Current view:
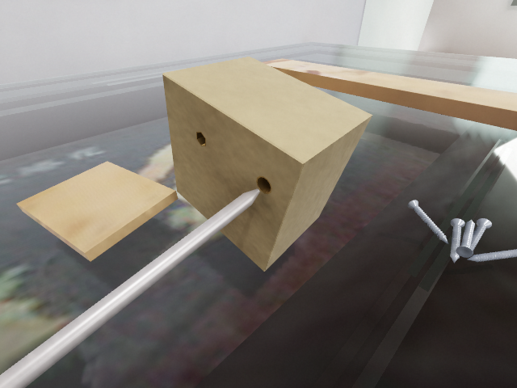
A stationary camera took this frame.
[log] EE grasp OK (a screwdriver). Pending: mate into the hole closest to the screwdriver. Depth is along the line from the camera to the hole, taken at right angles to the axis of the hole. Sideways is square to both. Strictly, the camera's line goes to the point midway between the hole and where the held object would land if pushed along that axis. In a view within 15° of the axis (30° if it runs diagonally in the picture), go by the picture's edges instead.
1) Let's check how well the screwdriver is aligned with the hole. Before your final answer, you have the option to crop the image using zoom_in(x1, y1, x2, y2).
zoom_in(200, 140, 310, 250)
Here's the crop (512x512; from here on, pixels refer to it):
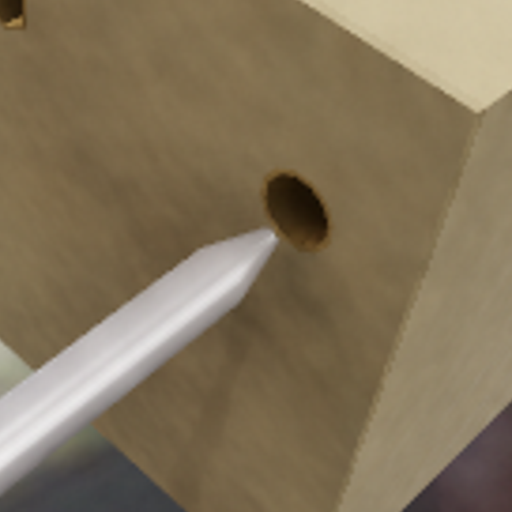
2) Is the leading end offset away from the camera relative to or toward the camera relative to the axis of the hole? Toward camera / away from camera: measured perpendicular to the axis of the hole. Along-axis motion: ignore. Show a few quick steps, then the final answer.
Leading end at [269, 237], hole at [296, 211]
Gap along the axis ≈ 0.9 mm
Pushed straight in, it lands at [276, 232]
Its miss has a component of 28.2 px away from the camera
Scale that way ≈ 7.77 px/mm
Offset = 28.2 / 7.77 = 3.6 mm
=> away
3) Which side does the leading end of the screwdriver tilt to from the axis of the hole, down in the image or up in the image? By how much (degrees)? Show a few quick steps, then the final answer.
Leading end at [269, 237]
20 mm back along its center line: [79, 383]
If it were straight, that would be at [76, 368]
The difference has a component of 13.5 px down in the image
At about 14.4 px/mm, that's 13.5 / 14.4 = 0.9 mm
Its rear end leans asin(0.9 / 20) = 3° that way, so its leading end points up in the image
=> up, 3°
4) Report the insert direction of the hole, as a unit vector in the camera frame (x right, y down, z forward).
[0.66, -0.46, 0.59]
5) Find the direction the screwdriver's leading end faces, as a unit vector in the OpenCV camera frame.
[0.66, -0.52, 0.55]
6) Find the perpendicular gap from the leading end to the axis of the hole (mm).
3.7 mm
